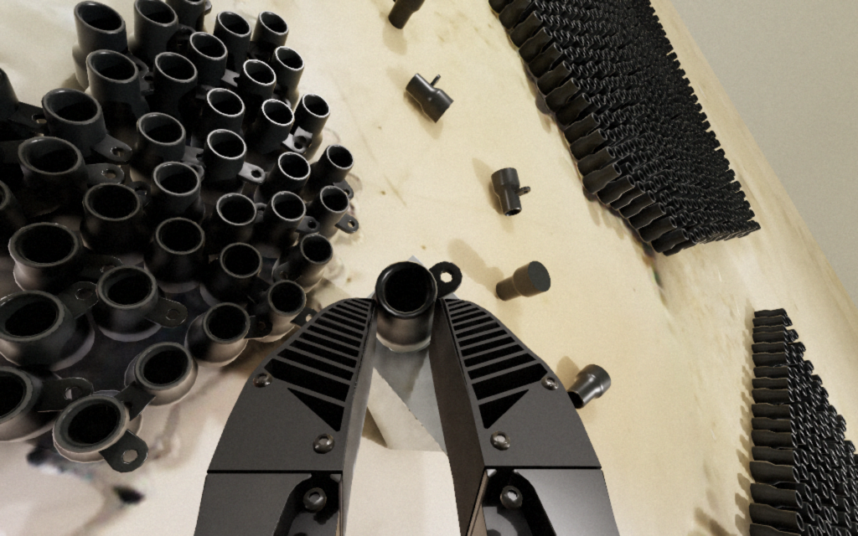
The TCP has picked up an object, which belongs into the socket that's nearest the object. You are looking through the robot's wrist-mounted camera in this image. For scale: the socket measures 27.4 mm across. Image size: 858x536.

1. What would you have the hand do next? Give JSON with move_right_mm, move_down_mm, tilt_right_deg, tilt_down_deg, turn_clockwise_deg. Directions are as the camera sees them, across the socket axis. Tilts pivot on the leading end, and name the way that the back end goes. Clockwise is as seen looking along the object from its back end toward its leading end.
{"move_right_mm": 0.2, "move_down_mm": -0.6, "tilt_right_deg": -14, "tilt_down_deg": -3, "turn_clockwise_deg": 0}
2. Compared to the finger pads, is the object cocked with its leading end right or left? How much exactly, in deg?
right, 2 degrees
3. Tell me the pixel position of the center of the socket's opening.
(407, 319)
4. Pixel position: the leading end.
(404, 318)
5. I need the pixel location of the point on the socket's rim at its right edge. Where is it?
(441, 318)
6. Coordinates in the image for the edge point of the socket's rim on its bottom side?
(406, 353)
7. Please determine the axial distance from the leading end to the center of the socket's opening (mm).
4.1 mm
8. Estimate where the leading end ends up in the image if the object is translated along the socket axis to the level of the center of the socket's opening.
(407, 321)
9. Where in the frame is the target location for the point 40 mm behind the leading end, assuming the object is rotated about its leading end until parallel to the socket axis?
(374, 284)
